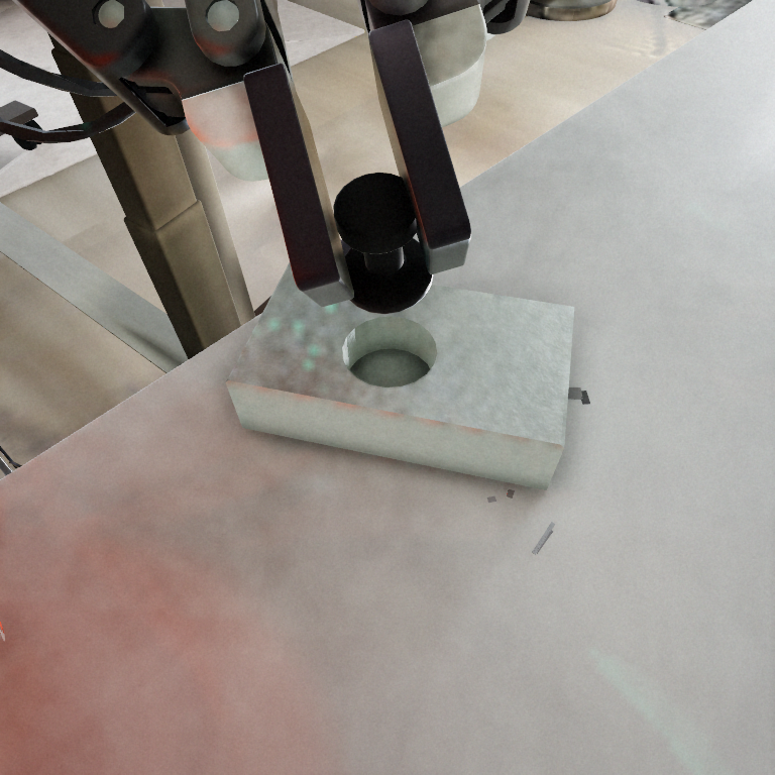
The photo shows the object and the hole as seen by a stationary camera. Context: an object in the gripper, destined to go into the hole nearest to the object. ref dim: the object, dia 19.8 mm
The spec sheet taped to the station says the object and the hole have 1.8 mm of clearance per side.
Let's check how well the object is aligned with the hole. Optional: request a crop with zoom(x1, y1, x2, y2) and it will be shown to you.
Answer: zoom(230, 100, 540, 410)
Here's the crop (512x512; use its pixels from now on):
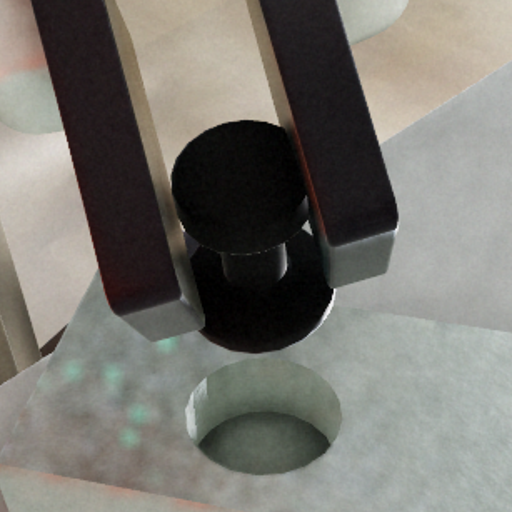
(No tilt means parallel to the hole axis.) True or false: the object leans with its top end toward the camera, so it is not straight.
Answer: True
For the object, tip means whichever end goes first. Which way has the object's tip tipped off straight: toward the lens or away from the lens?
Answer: Away from the lens, by 11°.
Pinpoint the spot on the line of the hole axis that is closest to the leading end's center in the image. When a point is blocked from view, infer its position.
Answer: (261, 290)
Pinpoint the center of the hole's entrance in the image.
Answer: (263, 413)
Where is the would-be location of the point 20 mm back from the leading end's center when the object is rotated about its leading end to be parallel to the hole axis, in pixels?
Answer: (257, 158)
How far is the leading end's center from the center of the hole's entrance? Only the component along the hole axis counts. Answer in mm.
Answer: 24.1 mm
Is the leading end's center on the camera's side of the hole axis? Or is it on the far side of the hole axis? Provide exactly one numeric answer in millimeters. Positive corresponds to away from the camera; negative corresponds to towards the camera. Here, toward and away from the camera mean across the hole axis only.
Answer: -0.5
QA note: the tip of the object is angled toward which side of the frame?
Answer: Right
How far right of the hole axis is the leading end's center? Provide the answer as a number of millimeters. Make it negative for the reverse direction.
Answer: -0.3
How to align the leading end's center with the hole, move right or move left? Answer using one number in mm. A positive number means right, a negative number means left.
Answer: 0.3
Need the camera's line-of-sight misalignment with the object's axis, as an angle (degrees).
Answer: 38°
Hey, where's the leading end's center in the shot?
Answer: (259, 292)
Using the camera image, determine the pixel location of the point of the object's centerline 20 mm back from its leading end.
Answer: (242, 182)
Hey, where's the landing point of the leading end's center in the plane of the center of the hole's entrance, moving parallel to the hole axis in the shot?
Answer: (261, 415)
